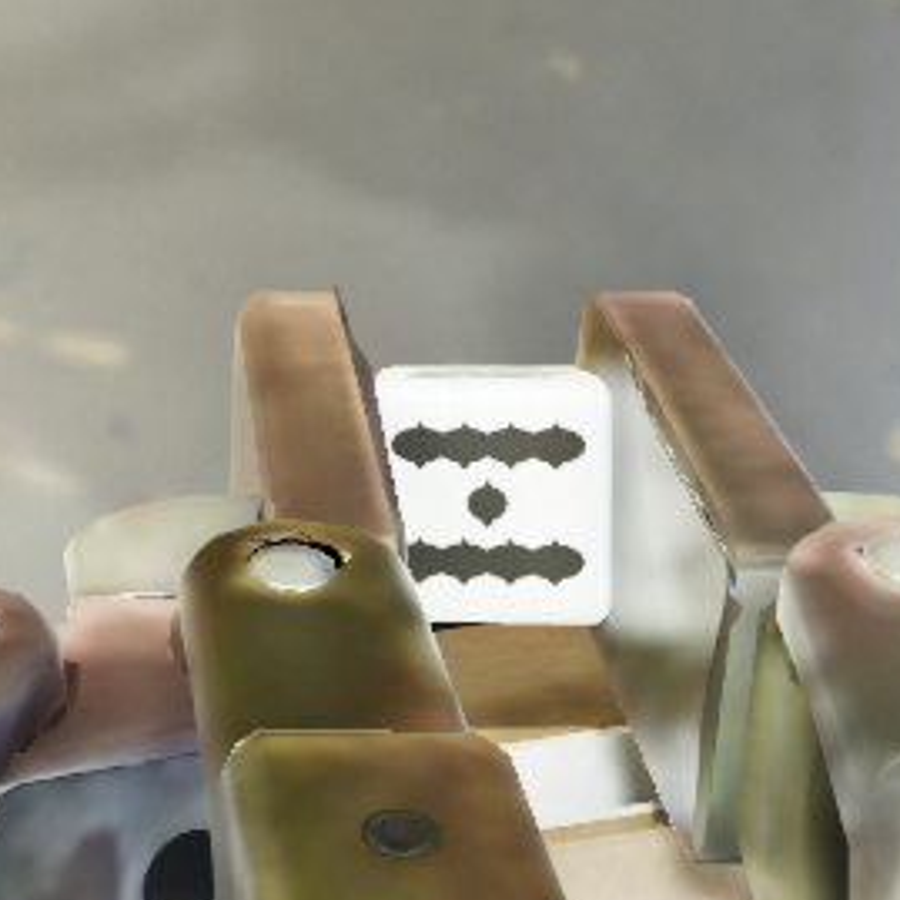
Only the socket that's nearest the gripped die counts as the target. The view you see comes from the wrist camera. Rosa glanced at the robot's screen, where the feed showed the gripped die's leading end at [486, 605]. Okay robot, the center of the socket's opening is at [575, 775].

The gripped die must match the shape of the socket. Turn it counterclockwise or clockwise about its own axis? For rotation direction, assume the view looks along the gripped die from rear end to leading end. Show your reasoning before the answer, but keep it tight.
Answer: Across its leading end, its midline runs from [370, 603] to [604, 608]
Matched to the socket, that would run from [370, 606] to [602, 605]
So it's rolled about 9° clockwise
=> counterclockwise
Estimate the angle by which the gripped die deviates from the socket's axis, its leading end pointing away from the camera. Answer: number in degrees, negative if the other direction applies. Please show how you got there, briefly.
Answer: If it were straight, the gripped die would be seen about 79° from end-on
It's seen about 81° from end-on
Its rear end leans 81 - 79 = 2° away from the camera, so its leading end points towards the camera
=> -2
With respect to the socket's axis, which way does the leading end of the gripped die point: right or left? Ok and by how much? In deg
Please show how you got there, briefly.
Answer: Leading end at [486, 605]
10 mm back along its center line: [485, 458]
If it were straight, that would be at [463, 460]
The difference has a component of 21.8 px right
At about 15.0 px/mm, that's 21.8 / 15.0 = 1.5 mm
Its rear end leans asin(1.5 / 10) = 9° that way, so its leading end points left
=> 9° left
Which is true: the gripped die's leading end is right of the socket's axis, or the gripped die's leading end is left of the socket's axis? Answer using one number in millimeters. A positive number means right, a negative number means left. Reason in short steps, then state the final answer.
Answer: Leading end at [486, 605], socket at [575, 775]
Gap along the axis ≈ 12.3 mm
Pushed straight in, it lands at [514, 783]
Its miss has a component of 62.0 px left
Scale that way ≈ 14.99 px/mm
Offset = 62.0 / 14.99 = 4.1 mm
=> -4.1
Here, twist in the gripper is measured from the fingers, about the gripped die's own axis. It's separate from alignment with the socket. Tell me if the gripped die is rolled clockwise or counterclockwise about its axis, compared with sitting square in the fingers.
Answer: clockwise
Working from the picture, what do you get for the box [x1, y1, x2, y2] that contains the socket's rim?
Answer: [427, 725, 742, 831]
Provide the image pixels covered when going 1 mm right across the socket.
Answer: 15.0
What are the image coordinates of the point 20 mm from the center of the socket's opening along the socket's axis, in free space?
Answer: [530, 484]
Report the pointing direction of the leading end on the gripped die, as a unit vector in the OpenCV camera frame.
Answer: [0.01, 1.00, 0.02]
